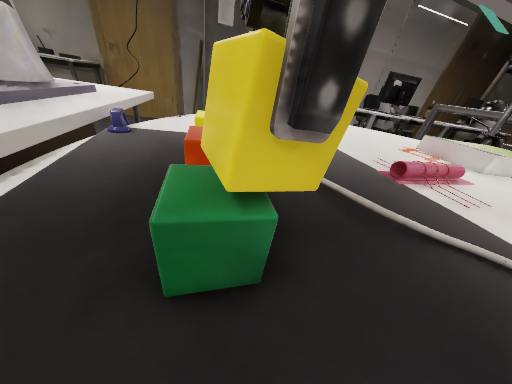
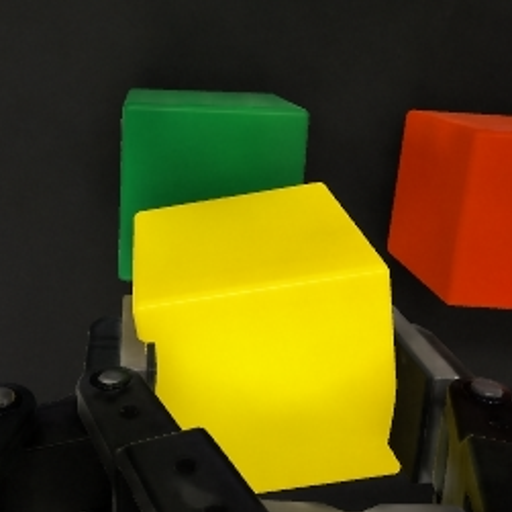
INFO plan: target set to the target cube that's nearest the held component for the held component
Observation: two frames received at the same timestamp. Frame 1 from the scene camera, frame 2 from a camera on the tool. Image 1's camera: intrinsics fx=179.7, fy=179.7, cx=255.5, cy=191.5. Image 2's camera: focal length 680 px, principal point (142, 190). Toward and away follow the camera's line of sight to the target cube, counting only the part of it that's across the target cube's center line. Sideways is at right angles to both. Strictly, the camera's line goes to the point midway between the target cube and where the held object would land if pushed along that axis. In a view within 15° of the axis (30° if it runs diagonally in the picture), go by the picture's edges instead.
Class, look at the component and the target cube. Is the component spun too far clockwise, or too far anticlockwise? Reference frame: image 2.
anticlockwise

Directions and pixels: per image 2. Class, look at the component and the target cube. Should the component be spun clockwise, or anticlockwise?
clockwise

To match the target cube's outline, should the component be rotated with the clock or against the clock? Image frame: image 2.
with

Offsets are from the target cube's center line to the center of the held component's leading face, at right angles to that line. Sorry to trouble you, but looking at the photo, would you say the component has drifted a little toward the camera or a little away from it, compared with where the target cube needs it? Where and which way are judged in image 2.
away

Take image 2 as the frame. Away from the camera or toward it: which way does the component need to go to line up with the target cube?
toward

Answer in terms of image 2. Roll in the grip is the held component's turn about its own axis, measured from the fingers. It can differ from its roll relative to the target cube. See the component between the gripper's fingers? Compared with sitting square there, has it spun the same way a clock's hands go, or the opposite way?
It has spun the opposite way to a clock's hands, by 12°.

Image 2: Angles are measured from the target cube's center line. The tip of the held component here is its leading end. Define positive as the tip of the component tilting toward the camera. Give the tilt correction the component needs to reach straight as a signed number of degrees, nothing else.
-6
